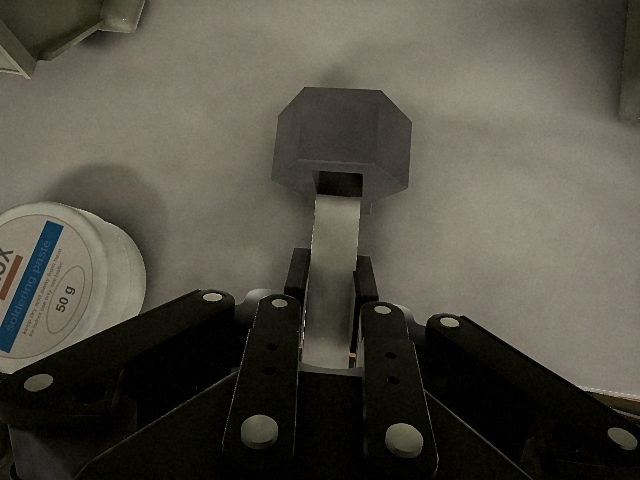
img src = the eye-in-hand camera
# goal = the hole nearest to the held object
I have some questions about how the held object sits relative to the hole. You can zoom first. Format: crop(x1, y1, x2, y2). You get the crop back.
crop(150, 110, 470, 430)
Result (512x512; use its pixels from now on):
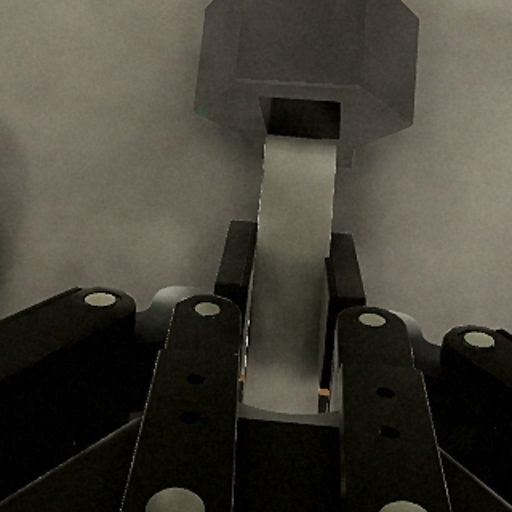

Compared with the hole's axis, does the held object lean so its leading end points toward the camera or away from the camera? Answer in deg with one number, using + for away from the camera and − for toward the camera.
-1.0

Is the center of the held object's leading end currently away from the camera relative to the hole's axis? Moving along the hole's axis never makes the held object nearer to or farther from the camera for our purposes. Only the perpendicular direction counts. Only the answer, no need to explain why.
yes

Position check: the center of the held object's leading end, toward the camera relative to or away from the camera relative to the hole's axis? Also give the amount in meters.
away, 0.013 m

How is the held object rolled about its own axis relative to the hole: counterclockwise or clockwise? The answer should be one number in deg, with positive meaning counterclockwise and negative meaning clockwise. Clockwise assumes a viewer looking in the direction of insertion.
-6.4

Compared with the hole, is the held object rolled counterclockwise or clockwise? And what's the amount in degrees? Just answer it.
clockwise, 6.4°

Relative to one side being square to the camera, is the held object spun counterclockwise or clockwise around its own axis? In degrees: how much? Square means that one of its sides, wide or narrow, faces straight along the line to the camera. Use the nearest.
clockwise, 2.5°

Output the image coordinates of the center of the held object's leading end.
(298, 147)

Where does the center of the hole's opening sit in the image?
(301, 119)

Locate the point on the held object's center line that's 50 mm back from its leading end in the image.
(280, 362)

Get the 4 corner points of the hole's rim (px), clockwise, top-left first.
(256, 96), (340, 101), (339, 139), (267, 134)

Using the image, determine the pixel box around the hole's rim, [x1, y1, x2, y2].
[256, 96, 340, 139]

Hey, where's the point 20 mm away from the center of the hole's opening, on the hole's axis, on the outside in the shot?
(293, 208)

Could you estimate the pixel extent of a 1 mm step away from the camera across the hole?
1.4

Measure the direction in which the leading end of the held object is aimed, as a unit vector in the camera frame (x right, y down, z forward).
[0.09, -0.98, 0.18]

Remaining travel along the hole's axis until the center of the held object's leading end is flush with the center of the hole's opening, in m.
0.003 m

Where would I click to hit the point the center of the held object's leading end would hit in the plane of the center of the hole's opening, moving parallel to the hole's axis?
(299, 136)

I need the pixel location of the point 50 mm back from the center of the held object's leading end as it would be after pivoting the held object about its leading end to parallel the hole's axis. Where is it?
(279, 361)

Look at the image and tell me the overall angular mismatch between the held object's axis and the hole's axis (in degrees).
1.0°
